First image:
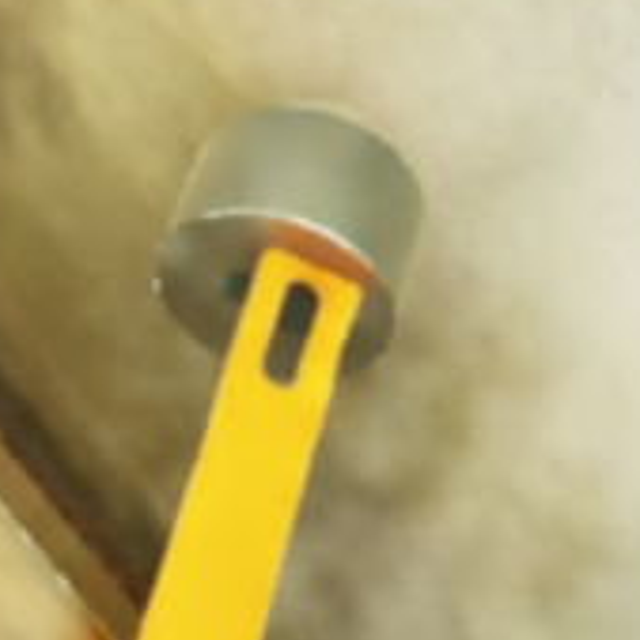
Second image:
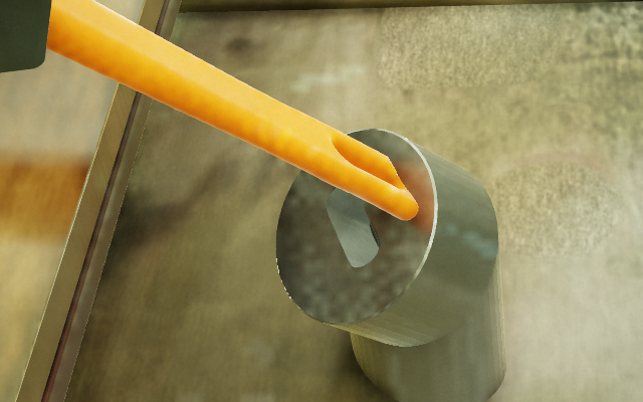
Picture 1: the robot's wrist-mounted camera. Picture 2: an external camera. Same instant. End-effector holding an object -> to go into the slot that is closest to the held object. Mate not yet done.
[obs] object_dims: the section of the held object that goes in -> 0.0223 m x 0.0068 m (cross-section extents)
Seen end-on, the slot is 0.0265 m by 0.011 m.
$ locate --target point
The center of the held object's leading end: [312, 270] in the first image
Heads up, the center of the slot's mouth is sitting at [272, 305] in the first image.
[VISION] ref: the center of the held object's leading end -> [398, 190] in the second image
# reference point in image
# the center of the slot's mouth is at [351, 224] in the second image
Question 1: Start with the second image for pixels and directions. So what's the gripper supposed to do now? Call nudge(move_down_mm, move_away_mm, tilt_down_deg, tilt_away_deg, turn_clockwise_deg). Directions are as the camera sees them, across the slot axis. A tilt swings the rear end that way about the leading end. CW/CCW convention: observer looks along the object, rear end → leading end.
nudge(13.6, 11.1, 0, 1, 6)
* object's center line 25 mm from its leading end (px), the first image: [283, 365]
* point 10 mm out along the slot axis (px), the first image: [260, 340]
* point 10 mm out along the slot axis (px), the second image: [329, 215]
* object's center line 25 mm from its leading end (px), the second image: [342, 163]
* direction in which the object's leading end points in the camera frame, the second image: [0.61, 0.27, 0.75]
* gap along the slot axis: 1 mm
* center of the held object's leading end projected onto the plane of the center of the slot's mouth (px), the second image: [400, 191]
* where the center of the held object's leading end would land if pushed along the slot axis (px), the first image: [313, 266]
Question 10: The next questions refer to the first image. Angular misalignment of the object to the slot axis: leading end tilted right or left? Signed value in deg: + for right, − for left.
-1
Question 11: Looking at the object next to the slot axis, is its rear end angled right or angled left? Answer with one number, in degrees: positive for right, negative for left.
+1
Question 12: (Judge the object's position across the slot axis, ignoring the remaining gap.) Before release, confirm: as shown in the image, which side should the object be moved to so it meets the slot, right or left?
Left
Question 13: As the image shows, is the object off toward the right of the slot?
Yes
